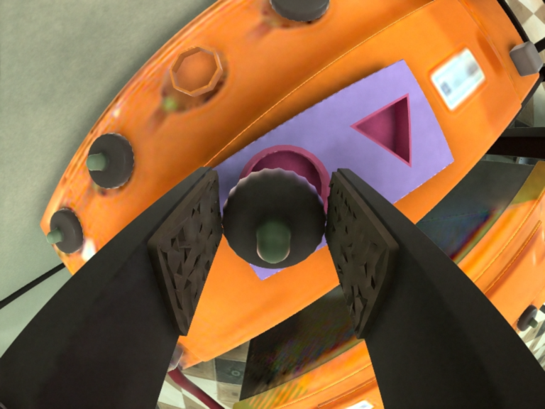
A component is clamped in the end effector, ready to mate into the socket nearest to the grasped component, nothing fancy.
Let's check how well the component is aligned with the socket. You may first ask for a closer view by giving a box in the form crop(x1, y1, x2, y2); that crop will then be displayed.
crop(210, 130, 380, 300)
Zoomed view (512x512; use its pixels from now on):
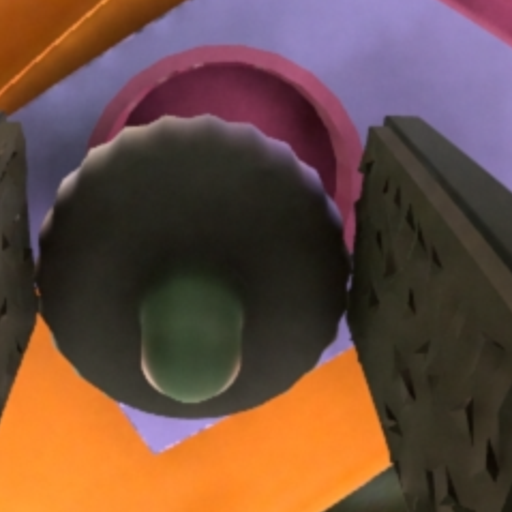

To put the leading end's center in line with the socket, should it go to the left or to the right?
Right

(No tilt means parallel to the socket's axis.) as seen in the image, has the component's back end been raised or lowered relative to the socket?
it's been lowered.

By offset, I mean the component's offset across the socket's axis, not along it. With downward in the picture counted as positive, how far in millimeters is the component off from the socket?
+4.6 mm

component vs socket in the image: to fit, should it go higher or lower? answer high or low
high

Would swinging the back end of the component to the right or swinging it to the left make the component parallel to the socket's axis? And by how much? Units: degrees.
Left, 1 degree
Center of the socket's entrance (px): x=225, y=190
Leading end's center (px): x=193, y=258
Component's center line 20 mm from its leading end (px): x=191, y=349
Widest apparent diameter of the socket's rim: 256 px
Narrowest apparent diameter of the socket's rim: 251 px
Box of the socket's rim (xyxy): [97, 61, 351, 313]
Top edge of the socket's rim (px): x=225, y=60
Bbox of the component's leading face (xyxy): [44, 111, 342, 381]
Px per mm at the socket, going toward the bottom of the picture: 6.7
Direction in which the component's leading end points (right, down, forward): [0.02, -0.39, 0.92]

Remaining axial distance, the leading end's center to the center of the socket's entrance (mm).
Can't tell exactly from nearly end-on: roughly 20 to 32 mm. A side view would settle it.
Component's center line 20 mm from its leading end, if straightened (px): x=185, y=311
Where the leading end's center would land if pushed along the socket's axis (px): x=198, y=221
